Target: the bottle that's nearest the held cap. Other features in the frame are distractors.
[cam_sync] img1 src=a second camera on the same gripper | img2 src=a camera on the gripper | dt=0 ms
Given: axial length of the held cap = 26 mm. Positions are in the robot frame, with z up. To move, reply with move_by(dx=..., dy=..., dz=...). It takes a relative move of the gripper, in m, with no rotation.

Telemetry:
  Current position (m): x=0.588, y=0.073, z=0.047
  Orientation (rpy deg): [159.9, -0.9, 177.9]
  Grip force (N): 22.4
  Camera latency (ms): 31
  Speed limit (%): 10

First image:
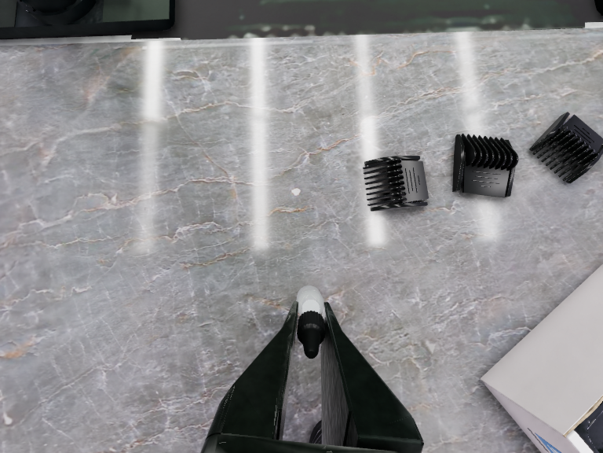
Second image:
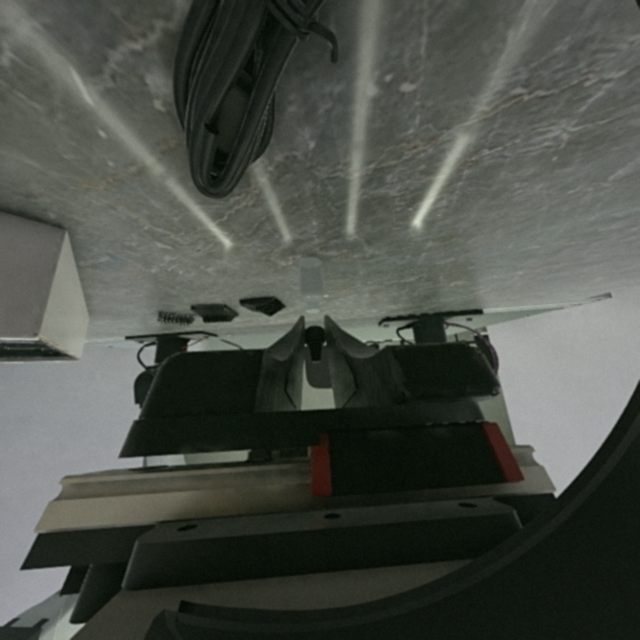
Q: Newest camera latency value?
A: 31 ms
